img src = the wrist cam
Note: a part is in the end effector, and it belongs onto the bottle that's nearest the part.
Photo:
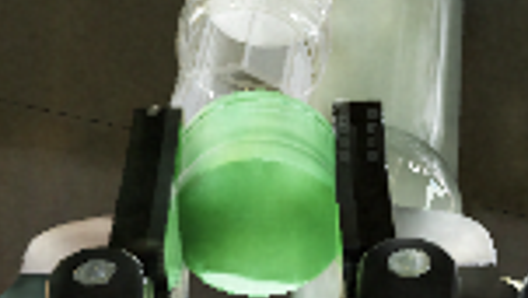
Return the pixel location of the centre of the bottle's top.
[237, 114]

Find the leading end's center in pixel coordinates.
[258, 159]

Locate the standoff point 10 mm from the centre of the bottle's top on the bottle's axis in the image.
[226, 159]

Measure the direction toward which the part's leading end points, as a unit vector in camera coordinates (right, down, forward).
[0.01, -0.60, 0.80]

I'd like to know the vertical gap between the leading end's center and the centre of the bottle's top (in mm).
4

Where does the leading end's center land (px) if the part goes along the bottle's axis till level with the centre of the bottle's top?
[261, 143]

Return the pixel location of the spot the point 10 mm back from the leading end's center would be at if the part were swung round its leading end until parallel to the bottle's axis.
[249, 205]

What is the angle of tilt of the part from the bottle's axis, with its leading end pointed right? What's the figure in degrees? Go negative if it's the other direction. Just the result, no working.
-6

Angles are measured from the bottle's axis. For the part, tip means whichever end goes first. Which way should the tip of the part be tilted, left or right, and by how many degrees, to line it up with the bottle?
Right, 6 degrees

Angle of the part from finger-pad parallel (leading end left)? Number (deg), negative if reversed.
0

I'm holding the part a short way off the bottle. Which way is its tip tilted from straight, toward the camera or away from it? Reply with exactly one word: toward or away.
away

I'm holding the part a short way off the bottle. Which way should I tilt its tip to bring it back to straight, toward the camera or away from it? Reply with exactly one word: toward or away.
toward

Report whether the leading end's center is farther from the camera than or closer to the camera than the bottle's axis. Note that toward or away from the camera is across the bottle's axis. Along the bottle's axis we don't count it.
farther

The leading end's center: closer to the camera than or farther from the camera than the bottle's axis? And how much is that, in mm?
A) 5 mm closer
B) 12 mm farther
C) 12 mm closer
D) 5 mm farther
D

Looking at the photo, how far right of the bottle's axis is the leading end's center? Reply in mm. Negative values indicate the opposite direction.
5

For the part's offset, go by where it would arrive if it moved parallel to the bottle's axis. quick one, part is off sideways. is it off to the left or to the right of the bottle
to the right
